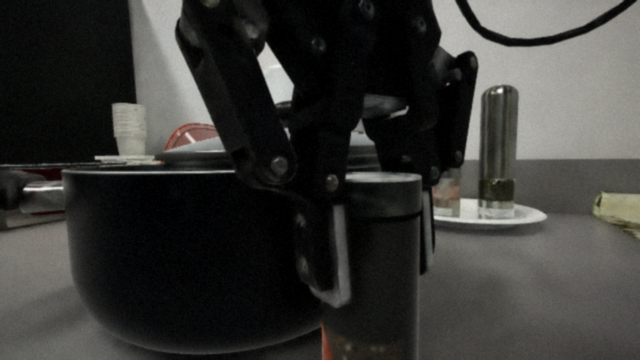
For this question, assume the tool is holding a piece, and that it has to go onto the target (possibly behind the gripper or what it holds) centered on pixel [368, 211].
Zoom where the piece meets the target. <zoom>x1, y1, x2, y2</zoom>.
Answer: <zoom>280, 120, 450, 290</zoom>
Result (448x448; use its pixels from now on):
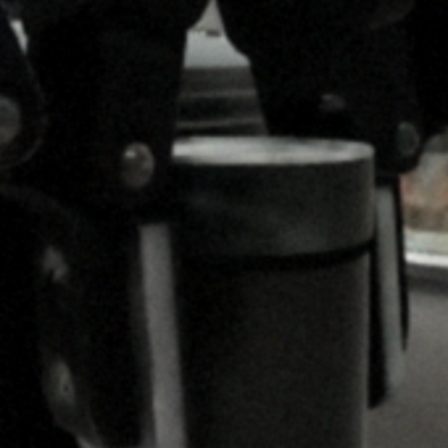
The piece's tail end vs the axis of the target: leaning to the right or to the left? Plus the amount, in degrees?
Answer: 0 degrees
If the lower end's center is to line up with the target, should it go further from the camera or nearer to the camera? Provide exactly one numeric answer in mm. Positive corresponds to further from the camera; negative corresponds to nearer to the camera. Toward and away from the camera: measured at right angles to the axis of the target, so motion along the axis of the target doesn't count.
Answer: -0.5
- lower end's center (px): (235, 227)
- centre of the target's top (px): (234, 241)
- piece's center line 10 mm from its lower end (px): (236, 163)
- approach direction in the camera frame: [0.01, 1.00, 0.08]
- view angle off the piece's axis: 80 degrees
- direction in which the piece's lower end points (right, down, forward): [0.01, 1.00, 0.08]
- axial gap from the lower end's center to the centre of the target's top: 2.2 mm
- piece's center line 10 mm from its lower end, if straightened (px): (236, 163)
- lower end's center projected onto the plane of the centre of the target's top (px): (235, 240)
